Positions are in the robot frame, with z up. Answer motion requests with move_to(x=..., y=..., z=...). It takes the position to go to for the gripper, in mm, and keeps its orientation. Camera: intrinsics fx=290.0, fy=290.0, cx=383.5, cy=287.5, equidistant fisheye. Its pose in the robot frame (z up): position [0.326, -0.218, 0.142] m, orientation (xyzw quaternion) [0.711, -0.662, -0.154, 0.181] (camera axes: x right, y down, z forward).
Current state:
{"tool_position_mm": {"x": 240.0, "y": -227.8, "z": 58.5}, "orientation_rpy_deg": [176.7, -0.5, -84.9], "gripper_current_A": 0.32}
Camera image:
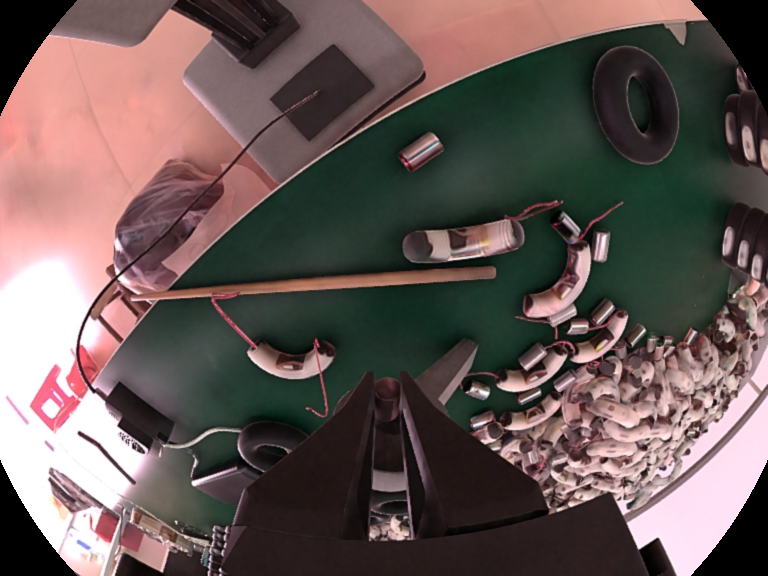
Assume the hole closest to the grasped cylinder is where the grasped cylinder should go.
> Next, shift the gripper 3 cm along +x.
move_to(x=270.0, y=-227.8, z=58.5)

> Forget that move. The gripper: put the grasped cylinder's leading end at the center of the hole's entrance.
move_to(x=236.7, y=-231.0, z=61.0)

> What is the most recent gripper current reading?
0.32 A
